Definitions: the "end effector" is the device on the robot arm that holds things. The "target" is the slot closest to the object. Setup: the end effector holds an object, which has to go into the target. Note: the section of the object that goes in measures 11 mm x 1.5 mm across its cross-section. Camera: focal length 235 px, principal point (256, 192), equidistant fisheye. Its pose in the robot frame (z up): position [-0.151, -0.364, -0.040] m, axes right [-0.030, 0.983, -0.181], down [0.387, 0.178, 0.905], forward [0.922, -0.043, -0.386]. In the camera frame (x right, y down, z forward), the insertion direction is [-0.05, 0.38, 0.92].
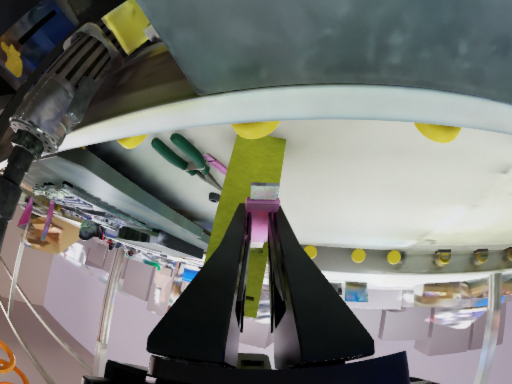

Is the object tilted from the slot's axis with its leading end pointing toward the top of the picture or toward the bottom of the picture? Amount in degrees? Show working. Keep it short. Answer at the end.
Leading end at (255, 246)
50 mm back along its center line: (258, 228)
If it were straight, that would be at (259, 233)
The difference has a component of 4.7 px toward the top of the picture
At about 1.62 px/mm, that's 4.7 / 1.62 = 2.9 mm
Its rear end leans asin(2.9 / 50) = 3° that way, so its leading end points toward the bottom of the picture
Answer: Down, 3°
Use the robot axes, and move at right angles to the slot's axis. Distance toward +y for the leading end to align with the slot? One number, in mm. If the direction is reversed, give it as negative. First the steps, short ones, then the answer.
Move to the right ≈ -0.2 mm, along [0.02, 0.98, -0.18]
Move toward the bottom of the picture ≈ 2.0 mm, along [0.00, 0.18, 0.98]
y: -0.2 × 0.98 + 2.0 × 0.18 = 0.2 mm
Answer: 0.2
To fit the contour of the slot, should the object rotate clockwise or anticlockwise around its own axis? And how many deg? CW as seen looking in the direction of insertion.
Clockwise, 9°
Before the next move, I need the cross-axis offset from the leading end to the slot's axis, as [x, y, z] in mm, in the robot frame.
[0.0, 0.2, 2.0]
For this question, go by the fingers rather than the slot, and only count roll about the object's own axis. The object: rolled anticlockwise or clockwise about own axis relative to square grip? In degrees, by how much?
Anticlockwise, 1°
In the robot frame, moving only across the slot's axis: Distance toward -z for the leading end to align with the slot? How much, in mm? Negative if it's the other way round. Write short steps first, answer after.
Move to the right ≈ -0.2 mm, along [0.02, 0.98, -0.18]
Move toward the bottom of the picture ≈ 2.0 mm, along [0.00, 0.18, 0.98]
z: -0.2 × -0.18 + 2.0 × 0.98 = 2.0 mm
Answer: -2.0
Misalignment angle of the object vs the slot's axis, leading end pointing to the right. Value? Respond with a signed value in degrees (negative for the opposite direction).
1
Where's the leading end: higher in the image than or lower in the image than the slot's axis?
Higher
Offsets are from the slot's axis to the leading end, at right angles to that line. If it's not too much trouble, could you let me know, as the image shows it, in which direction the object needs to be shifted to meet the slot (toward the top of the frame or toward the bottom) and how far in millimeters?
Toward the bottom of the frame, 2.0 mm
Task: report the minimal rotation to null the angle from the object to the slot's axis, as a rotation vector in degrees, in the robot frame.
[0, 3, -1]
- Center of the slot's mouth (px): (255, 249)
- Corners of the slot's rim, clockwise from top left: (247, 246), (263, 249), (262, 253), (247, 250)
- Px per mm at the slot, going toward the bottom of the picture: 1.2
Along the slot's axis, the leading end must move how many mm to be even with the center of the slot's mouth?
Unclear when looking along the axis: roughly 0 to 16 mm. A look from the side would settle it.
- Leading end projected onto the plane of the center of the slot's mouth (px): (255, 247)
